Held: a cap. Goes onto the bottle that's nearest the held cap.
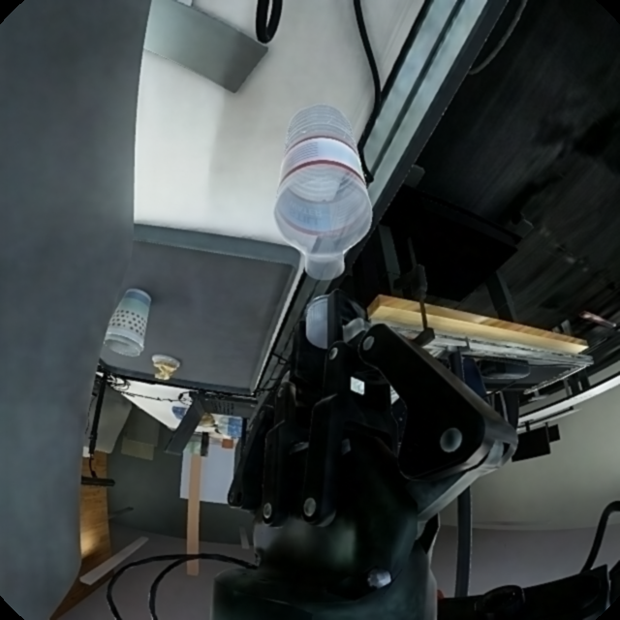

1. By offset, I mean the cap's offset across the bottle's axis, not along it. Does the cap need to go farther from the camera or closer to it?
Closer to the camera, by 11 mm.
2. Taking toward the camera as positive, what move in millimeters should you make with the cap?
11 mm
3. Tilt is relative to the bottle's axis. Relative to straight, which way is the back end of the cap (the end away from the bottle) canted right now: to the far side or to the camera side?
Camera side
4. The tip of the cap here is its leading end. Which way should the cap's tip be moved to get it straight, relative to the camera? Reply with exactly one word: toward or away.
toward
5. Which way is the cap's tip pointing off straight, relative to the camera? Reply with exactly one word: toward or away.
away
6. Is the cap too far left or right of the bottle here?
right
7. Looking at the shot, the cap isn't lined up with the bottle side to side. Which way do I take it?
Left
